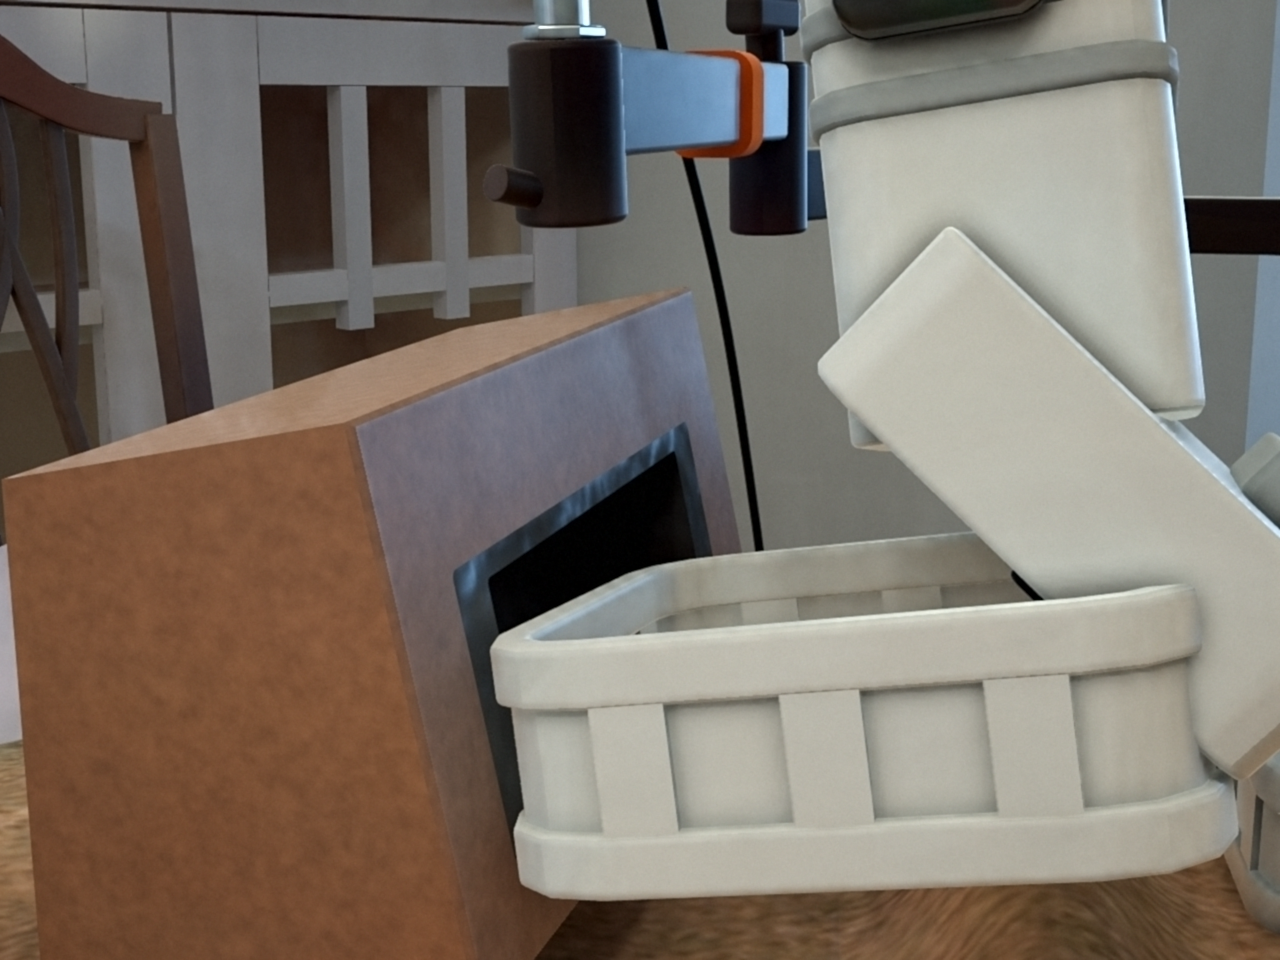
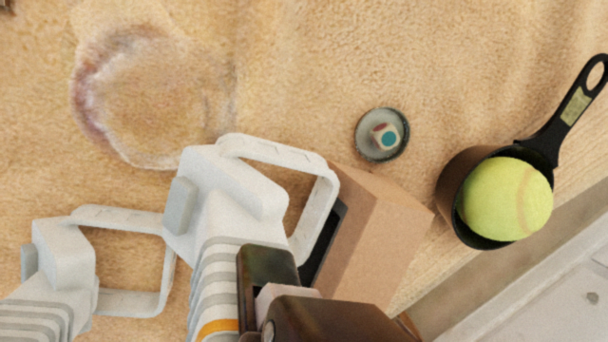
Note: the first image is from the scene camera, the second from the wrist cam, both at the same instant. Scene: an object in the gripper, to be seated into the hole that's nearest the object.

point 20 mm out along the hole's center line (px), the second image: (282, 253)
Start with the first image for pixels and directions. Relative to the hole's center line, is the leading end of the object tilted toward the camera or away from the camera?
toward
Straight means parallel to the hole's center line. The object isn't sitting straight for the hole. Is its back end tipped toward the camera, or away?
Away
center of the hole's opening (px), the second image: (309, 257)
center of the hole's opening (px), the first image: (615, 604)
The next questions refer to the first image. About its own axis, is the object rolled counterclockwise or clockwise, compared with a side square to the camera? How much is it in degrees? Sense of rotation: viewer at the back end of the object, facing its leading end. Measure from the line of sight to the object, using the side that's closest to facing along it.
counterclockwise, 11°
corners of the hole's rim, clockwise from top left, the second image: (322, 198), (340, 217), (295, 320), (282, 290)
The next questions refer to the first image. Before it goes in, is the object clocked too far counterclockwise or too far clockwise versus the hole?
clockwise
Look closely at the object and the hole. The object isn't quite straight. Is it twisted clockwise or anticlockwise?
clockwise
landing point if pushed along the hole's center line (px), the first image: (548, 709)
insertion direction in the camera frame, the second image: [0.87, 0.25, 0.43]
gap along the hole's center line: 4.2 mm
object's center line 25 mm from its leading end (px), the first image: (774, 692)
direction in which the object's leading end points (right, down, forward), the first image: [-0.95, 0.11, 0.28]
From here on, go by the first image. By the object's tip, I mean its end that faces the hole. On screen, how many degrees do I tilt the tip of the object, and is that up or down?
2°, down
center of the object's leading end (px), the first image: (579, 706)
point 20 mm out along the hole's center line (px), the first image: (750, 588)
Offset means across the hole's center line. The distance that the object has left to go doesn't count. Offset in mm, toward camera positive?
27.3 mm
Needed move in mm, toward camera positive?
-27.3 mm
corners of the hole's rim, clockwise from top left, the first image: (486, 579), (674, 449), (709, 623), (537, 809)
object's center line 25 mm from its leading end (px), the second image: (282, 208)
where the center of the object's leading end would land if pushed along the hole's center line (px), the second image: (322, 216)
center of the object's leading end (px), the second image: (317, 215)
